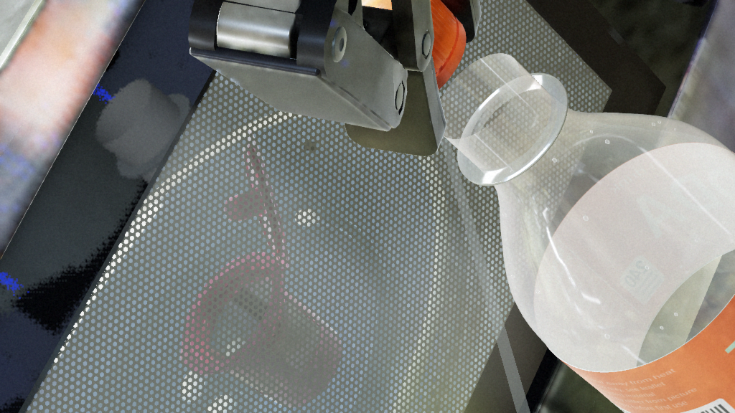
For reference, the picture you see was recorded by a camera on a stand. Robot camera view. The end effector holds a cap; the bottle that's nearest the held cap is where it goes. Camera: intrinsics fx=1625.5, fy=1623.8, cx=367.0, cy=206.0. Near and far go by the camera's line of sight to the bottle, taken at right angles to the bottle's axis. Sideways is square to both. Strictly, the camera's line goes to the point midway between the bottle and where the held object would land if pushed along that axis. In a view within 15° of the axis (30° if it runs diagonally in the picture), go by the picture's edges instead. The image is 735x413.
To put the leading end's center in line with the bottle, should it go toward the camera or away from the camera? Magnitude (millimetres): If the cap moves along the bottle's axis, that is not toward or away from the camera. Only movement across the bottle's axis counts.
4 mm away
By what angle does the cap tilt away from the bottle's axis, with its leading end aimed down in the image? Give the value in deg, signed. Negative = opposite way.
3
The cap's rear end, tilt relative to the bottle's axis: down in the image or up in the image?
Up
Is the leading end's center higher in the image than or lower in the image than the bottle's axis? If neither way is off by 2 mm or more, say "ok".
Lower
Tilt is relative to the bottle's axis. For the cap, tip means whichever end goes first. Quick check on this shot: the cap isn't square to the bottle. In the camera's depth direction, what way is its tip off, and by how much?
Away from the camera, 2°
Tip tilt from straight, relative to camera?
2° away from the camera.
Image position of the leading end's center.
(413, 65)
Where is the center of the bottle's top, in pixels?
(509, 126)
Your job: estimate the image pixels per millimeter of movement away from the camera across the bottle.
2.3
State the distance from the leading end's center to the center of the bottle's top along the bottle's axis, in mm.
35
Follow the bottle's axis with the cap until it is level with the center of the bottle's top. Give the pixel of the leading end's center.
(502, 148)
